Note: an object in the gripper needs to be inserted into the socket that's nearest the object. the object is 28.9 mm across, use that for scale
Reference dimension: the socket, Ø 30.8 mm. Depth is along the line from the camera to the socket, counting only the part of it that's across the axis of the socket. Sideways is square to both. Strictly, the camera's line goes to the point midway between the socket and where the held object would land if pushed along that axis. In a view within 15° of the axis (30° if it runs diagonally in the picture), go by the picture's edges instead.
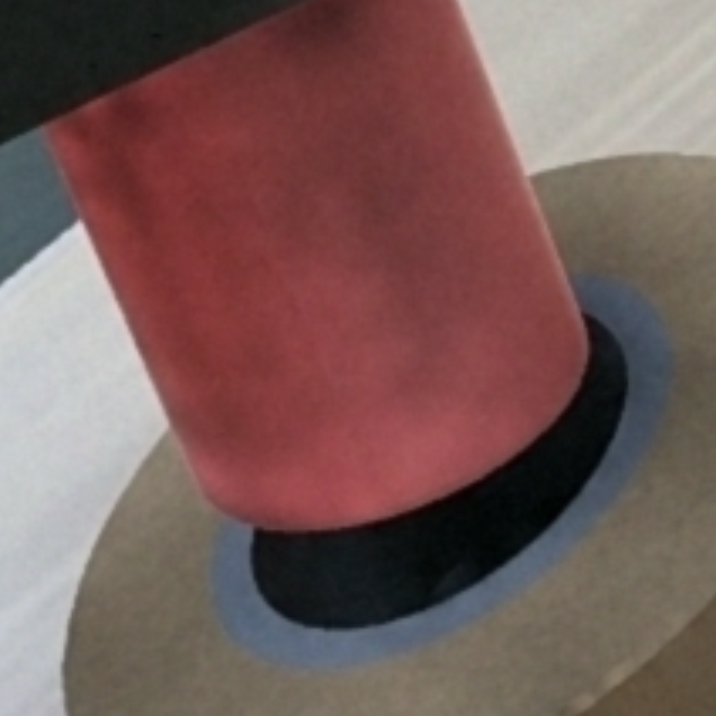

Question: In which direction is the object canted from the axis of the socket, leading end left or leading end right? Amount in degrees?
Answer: Left, 13°

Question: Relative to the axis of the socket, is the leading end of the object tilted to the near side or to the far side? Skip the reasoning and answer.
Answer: Near side

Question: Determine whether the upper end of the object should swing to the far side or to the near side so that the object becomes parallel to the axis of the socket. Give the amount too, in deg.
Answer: Near side, 3°

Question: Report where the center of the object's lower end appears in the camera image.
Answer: x=393, y=413

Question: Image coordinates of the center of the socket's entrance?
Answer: x=435, y=461

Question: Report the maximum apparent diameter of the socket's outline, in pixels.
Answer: 438 px

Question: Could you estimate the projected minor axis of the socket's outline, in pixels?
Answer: 233 px

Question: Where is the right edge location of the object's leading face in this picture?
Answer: x=579, y=324

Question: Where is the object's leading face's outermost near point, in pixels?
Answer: x=459, y=496

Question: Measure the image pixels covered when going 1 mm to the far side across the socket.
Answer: 7.6

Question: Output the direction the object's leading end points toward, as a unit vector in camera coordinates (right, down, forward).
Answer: [0.32, 0.82, 0.47]

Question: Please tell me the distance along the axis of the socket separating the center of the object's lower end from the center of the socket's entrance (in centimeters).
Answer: 0.5 cm

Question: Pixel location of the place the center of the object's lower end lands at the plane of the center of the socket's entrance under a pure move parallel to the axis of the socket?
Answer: x=434, y=466
